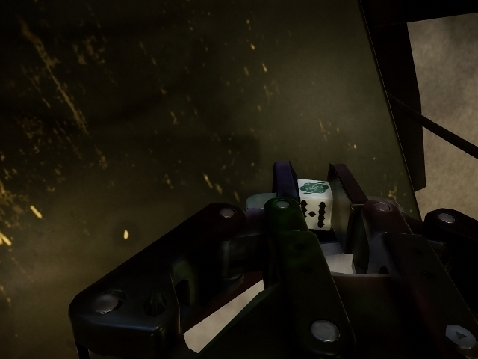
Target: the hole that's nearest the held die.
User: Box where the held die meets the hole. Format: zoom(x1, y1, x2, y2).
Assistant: zoom(270, 160, 380, 270)
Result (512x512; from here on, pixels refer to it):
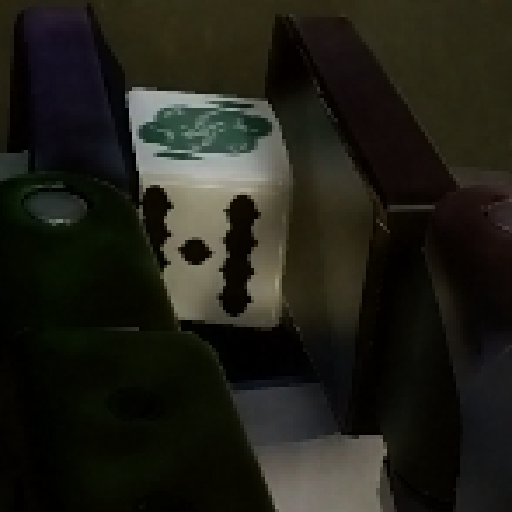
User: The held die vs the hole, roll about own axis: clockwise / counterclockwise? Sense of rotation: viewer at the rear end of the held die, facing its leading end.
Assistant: clockwise
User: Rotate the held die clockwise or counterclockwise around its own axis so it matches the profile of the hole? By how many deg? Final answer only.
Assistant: counterclockwise, 26 deg
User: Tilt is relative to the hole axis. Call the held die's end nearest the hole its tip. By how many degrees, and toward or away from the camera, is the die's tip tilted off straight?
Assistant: 10 degrees, away from the camera.
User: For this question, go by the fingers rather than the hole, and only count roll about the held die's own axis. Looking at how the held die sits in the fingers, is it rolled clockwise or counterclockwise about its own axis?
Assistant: clockwise
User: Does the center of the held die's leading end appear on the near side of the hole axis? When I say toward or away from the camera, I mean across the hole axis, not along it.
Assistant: no
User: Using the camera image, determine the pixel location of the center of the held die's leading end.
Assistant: (194, 278)
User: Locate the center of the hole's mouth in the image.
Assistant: (188, 342)
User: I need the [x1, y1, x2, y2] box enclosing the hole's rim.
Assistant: [69, 298, 315, 392]
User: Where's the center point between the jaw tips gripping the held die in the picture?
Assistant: (177, 106)
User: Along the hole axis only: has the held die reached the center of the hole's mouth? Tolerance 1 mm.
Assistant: no
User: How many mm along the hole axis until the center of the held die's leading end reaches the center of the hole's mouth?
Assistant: 4.6 mm
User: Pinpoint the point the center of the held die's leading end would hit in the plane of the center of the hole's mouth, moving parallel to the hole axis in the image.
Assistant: (191, 323)
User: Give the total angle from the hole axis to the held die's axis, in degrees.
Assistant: 10 deg
